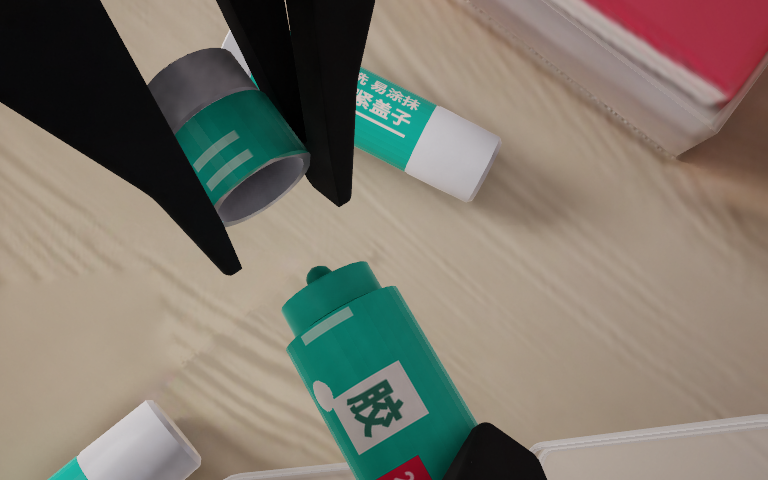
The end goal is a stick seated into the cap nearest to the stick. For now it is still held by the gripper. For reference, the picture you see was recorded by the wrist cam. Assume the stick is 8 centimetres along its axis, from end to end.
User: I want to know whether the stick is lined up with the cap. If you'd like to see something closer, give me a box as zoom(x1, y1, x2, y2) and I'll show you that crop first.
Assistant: zoom(120, 10, 590, 480)
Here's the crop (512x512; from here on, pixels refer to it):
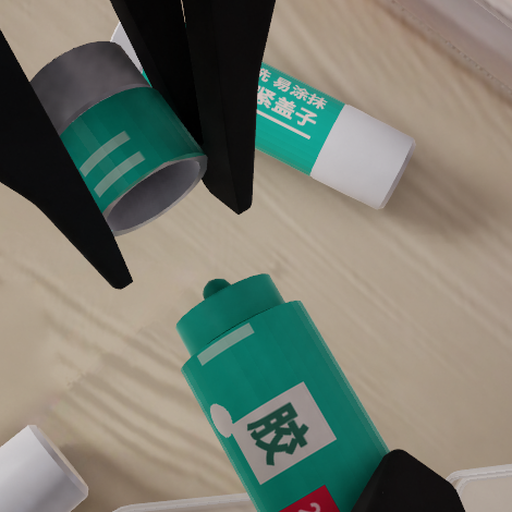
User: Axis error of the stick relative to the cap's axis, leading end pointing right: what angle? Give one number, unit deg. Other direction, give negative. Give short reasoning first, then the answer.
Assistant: Leading end at x=210, y=280
30 mm back along its center line: x=292, y=423
If it were straight, that would be at x=307, y=414
The difference has a component of 17.6 px left
At about 5.67 px/mm, that's 17.6 / 5.67 = 3.1 mm
Its tail end leans asin(3.1 / 30) = 6° that way, so its leading end points right
So: 6
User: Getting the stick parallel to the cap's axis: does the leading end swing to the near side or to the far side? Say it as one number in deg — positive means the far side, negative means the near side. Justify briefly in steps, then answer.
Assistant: If it were straight, the stick would be seen about 78° from end-on
It's seen about 76° from end-on
Its tail end leans 78 - 76 = 2° to the near side, so its leading end points to the far side
So: -2
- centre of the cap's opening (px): x=153, y=196
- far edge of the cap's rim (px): x=163, y=210
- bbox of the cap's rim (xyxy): [106, 160, 199, 230]
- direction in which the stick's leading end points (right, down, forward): [-0.50, -0.83, 0.23]
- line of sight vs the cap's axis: 71 degrees
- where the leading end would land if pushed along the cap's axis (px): x=150, y=197
